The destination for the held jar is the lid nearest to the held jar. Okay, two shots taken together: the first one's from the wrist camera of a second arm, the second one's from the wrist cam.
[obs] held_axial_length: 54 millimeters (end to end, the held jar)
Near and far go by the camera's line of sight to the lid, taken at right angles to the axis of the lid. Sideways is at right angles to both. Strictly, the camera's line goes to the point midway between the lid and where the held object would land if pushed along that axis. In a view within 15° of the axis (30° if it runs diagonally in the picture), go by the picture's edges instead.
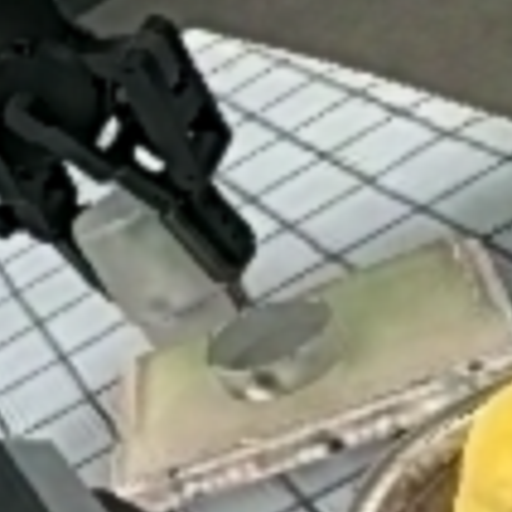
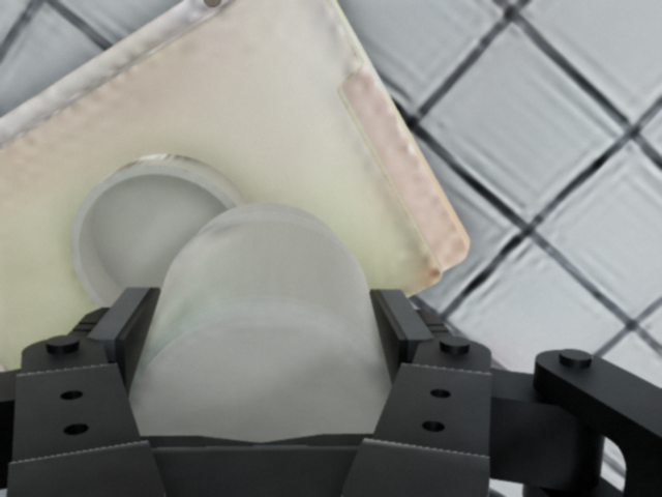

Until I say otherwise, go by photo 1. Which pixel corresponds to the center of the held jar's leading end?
(198, 318)

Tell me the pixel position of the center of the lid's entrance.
(266, 334)

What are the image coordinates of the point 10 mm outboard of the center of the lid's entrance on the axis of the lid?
(253, 312)

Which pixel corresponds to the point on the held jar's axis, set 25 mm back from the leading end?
(165, 263)

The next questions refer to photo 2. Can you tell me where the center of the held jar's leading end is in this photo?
(267, 280)

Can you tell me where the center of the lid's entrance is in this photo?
(162, 254)

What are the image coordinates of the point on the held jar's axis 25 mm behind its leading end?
(265, 336)

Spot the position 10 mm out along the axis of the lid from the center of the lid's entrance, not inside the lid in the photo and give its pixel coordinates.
(153, 269)

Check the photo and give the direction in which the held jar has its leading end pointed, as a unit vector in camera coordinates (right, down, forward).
[-0.07, -0.43, 0.90]

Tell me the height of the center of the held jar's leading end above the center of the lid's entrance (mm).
7.5

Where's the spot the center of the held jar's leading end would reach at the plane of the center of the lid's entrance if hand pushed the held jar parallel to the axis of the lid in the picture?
(269, 269)

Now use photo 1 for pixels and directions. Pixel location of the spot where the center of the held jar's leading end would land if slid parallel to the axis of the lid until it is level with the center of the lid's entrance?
(208, 333)

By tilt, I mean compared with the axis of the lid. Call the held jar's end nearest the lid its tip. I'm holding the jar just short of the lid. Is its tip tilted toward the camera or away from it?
Toward the camera.

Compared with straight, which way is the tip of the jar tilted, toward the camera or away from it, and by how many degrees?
Toward the camera, 6°

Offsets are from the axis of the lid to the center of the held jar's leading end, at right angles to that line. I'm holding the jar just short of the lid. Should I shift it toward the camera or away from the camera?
I should shift it toward the camera.

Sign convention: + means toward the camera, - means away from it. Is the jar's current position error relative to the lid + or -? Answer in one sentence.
The error is -.
